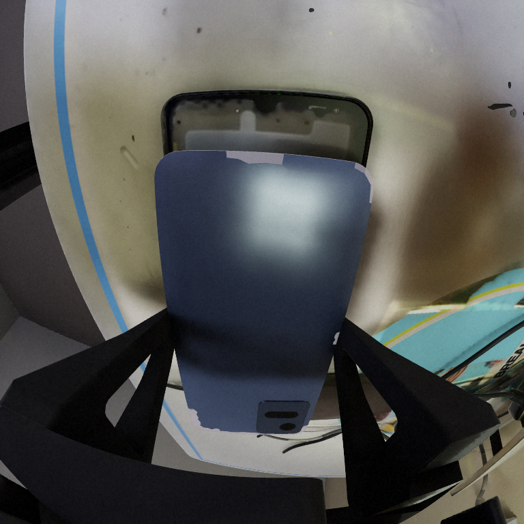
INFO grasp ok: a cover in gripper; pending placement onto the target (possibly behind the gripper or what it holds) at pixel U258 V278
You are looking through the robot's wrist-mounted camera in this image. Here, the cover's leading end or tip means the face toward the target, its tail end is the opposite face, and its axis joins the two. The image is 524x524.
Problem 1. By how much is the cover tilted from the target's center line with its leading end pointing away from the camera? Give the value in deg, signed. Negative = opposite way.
+12
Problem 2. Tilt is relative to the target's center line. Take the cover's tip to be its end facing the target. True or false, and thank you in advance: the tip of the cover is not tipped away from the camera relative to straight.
False
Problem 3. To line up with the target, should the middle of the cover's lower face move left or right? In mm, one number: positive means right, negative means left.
-4.8
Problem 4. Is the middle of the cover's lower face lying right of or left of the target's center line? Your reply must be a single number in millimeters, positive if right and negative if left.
+4.8
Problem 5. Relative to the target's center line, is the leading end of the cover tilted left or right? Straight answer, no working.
left
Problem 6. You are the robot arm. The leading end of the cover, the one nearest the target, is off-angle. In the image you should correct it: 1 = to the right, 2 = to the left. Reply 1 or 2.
1
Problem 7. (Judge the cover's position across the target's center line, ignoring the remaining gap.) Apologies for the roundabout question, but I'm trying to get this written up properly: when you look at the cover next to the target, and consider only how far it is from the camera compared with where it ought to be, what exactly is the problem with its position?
It's too far from the camera
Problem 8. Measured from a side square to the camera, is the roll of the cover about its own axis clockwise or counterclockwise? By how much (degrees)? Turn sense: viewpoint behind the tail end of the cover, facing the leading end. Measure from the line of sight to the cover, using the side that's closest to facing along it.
clockwise, 1°
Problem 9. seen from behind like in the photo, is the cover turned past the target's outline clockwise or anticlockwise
clockwise
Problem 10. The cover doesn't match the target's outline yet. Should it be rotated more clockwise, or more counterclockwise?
It should be rotated more counterclockwise.
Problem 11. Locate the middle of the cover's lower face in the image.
(254, 346)
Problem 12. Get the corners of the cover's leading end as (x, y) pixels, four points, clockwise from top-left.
(154, 151), (376, 165), (305, 430), (193, 425)
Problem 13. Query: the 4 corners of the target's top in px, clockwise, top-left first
(156, 95), (377, 100), (313, 374), (203, 359)
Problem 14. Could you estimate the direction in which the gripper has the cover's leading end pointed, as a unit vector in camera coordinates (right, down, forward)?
[0.00, -0.44, 0.90]
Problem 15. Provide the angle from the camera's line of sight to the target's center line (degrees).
41°
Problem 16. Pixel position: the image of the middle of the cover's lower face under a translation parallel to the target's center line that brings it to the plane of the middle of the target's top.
(263, 299)
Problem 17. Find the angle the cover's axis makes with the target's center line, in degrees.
13°
